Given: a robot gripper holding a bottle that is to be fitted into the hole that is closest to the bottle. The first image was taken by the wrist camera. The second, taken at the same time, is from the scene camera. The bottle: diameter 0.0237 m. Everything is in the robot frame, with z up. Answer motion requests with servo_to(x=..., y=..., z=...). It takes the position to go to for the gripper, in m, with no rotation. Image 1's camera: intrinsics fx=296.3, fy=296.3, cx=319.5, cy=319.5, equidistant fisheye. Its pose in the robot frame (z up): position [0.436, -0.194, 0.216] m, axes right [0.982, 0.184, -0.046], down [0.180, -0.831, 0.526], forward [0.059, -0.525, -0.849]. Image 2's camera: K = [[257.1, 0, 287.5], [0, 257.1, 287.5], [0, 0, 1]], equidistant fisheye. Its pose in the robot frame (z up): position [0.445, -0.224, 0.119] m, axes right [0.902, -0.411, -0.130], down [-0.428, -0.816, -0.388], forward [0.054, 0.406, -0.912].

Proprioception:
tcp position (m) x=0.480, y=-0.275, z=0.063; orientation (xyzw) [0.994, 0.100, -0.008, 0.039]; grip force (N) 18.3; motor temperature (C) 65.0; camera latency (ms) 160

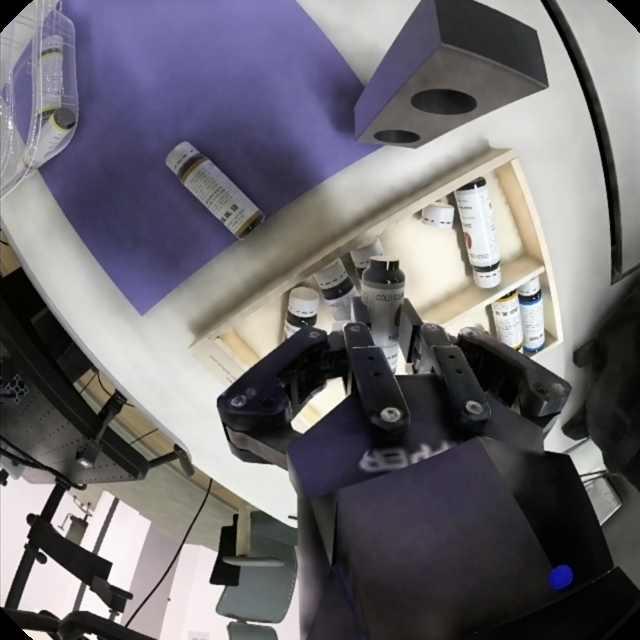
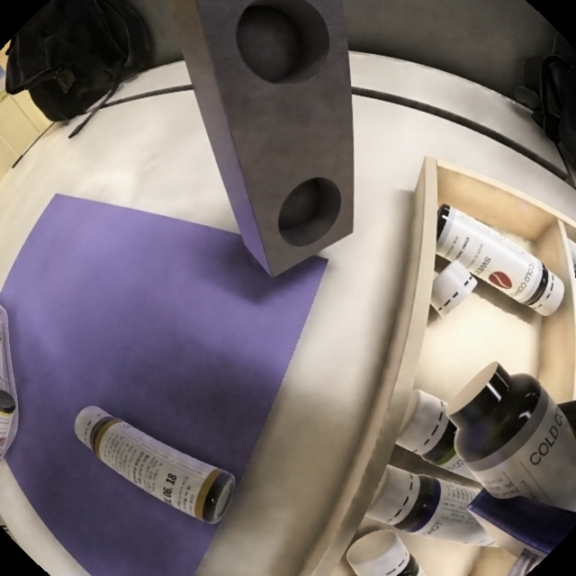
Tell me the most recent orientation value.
[0.994, 0.100, -0.008, 0.039]

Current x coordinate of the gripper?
0.480 m
